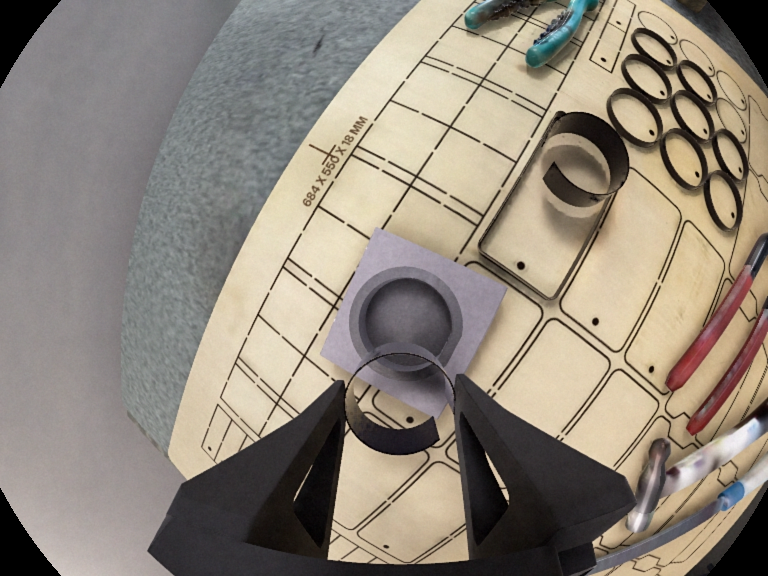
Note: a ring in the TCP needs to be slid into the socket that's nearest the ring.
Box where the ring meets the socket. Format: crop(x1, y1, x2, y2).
crop(250, 190, 570, 510)
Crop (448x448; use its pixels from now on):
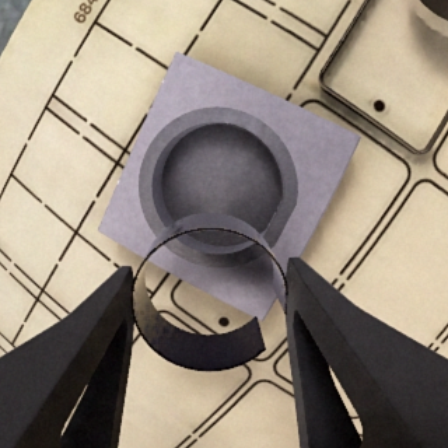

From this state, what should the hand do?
Tilt the ring's tail end 12.6° to the left, pivoting on its leading end. Move the ring 1.0 mm to the left and 27.6 mm toward the top of the picture. Then slide it straight in.

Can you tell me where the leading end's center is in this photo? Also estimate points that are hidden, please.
(209, 277)

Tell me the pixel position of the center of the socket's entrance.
(215, 189)

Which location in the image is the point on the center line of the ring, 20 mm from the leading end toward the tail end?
(209, 300)

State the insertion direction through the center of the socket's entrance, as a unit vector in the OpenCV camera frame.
[0.26, 0.00, 0.97]

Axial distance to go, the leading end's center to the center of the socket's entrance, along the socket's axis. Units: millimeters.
Unclear from nearly end-on: probably 1 to 17 mm. A look from the side would help.

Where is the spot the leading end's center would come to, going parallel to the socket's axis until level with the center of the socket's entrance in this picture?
(217, 265)

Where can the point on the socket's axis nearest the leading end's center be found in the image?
(206, 194)

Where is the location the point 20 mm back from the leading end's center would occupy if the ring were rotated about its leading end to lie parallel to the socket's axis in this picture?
(194, 300)

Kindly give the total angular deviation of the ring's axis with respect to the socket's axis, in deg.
12.6°
